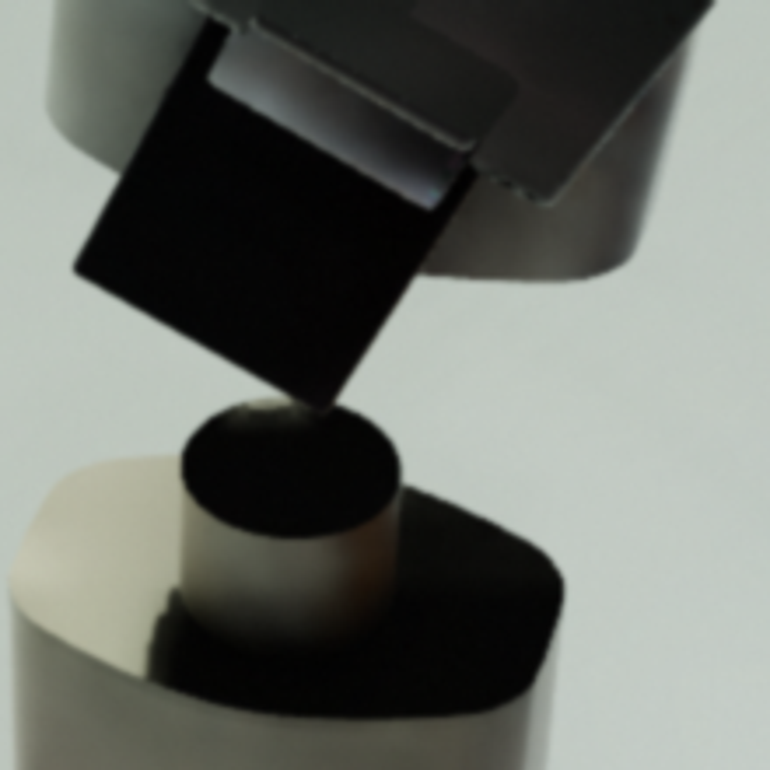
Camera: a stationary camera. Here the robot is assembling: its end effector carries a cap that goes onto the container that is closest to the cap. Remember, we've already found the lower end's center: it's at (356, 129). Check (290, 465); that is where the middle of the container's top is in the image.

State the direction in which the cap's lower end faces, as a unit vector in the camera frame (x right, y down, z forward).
[-0.12, 0.69, 0.71]
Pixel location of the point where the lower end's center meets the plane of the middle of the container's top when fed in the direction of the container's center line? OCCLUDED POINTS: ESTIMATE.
(340, 493)
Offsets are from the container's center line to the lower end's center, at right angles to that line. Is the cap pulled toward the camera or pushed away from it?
pulled
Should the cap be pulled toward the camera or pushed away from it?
pushed
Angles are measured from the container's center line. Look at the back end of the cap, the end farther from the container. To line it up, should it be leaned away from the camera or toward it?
Away
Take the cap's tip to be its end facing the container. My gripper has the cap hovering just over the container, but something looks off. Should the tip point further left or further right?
Further right.
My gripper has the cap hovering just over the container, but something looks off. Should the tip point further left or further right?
Further right.
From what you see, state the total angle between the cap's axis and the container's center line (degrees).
6°
